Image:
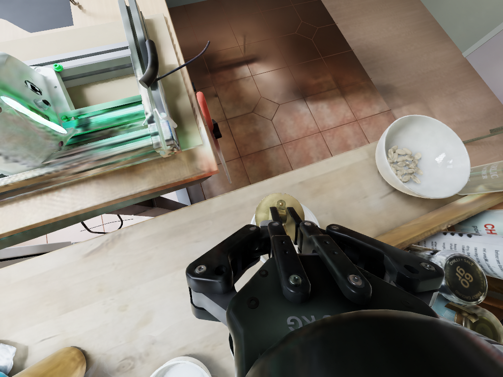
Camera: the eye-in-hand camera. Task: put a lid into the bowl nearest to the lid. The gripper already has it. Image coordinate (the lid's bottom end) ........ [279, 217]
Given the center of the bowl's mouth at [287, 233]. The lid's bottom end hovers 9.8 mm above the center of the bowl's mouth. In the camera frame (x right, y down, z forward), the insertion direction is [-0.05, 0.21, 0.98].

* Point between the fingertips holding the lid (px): [280, 216]
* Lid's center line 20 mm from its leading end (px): [280, 218]
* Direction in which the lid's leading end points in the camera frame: [0.10, 0.10, 0.99]
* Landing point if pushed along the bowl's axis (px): [277, 217]
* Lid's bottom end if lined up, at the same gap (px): [289, 234]
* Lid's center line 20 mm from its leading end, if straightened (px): [283, 216]
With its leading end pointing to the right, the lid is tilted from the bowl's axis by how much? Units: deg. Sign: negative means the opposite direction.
8.7
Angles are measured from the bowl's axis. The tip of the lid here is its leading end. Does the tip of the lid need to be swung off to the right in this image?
No.
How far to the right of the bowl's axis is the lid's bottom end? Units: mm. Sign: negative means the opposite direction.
-12.1
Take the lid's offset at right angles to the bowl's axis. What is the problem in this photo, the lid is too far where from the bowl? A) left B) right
A
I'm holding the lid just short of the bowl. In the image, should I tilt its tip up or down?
Down
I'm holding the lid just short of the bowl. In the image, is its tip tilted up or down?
Up
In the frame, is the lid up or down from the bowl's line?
It's up from the line in the frame.
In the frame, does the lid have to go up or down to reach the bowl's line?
It has to go down in the frame.
